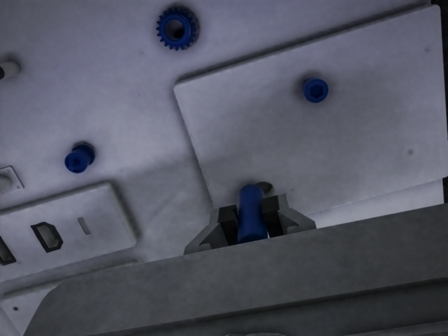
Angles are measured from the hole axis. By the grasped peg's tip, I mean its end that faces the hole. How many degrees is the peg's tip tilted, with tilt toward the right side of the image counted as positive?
5°

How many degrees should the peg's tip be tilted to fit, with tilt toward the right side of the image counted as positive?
-5°

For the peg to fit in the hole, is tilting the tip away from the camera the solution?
Yes

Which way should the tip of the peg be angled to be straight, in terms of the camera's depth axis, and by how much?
Away from the camera, 5°

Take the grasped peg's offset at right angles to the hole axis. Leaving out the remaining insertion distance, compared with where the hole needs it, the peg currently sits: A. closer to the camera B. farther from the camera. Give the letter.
A

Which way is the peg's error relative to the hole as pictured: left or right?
Left

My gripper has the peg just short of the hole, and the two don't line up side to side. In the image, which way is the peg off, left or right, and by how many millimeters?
Left, 7.2 mm

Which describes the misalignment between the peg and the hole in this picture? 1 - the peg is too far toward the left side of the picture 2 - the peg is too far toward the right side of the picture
1
